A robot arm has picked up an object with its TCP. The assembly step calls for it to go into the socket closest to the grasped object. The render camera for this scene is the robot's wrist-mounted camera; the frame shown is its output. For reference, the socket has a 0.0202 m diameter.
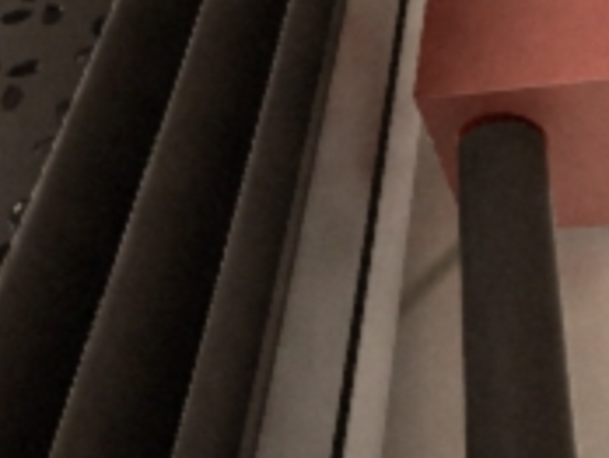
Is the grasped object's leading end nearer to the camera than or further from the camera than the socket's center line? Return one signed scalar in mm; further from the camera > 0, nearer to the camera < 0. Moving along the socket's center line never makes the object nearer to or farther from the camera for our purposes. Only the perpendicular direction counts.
-5

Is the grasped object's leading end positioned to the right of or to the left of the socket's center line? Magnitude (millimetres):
0 mm

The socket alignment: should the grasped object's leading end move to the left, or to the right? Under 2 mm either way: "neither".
neither

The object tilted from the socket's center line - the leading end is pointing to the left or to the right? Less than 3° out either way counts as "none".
left
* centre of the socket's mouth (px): (501, 144)
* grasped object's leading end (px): (501, 150)
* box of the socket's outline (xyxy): [455, 112, 549, 172]
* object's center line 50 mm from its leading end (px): (516, 378)
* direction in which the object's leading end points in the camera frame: [-0.03, -0.87, 0.49]
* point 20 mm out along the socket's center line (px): (497, 221)
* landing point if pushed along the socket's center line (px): (502, 130)
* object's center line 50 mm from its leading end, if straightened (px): (489, 376)
